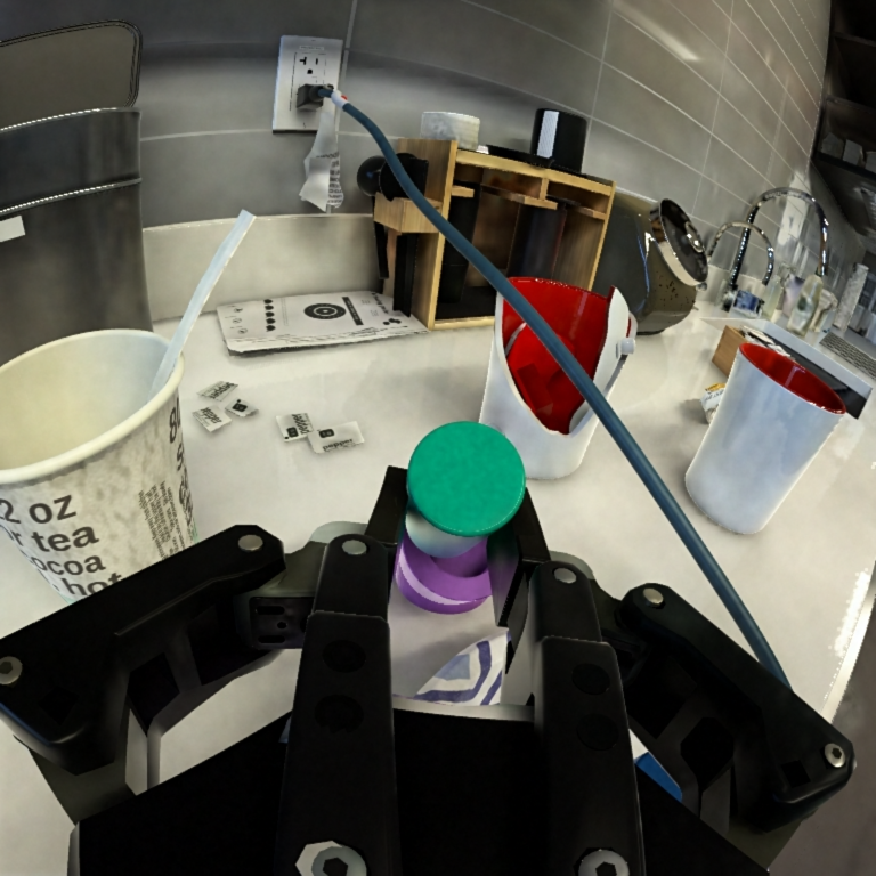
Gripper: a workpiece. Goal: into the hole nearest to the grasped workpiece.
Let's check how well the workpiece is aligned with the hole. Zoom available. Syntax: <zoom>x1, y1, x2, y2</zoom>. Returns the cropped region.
<zoom>360, 430, 560, 630</zoom>
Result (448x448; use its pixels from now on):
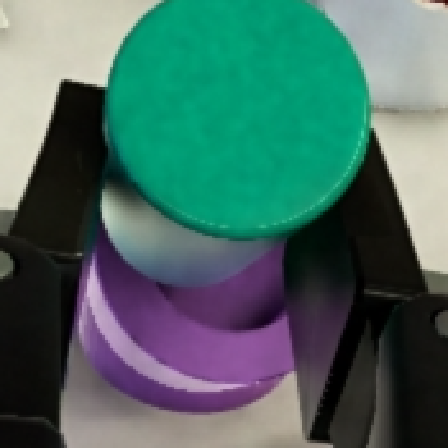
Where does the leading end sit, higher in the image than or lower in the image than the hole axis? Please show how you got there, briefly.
Leading end at (188, 201), hole at (235, 242)
Gap along the axis ≈ 3.6 mm
Pushed straight in, it lands at (185, 206)
Its miss has a component of 35.8 px up in the image
Scale that way ≈ 5.88 px/mm
Offset = 35.8 / 5.88 = 6.1 mm
Answer: Higher
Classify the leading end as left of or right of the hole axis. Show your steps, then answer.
Leading end at (188, 201), hole at (235, 242)
Gap along the axis ≈ 3.6 mm
Pushed straight in, it lands at (185, 206)
Its miss has a component of 49.2 px left
Scale that way ≈ 5.98 px/mm
Offset = 49.2 / 5.98 = 8.2 mm
Answer: Left
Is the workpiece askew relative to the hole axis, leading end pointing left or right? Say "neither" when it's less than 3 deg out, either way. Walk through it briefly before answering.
Leading end at (188, 201)
50 mm back along its center line: (228, 127)
If it were straight, that would be at (243, 105)
The difference has a component of 16.0 px left
At about 8.61 px/mm, that's 16.0 / 8.61 = 1.9 mm
Its rear end leans asin(1.9 / 50) = 2° that way, so its leading end points right
Answer: neither
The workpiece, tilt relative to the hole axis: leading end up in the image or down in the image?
Up
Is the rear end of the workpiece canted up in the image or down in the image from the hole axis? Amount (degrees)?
Down, 3 deg
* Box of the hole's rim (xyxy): [145, 157, 321, 331]
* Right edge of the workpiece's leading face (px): (274, 202)
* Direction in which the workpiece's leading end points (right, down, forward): [-0.08, 0.35, 0.94]
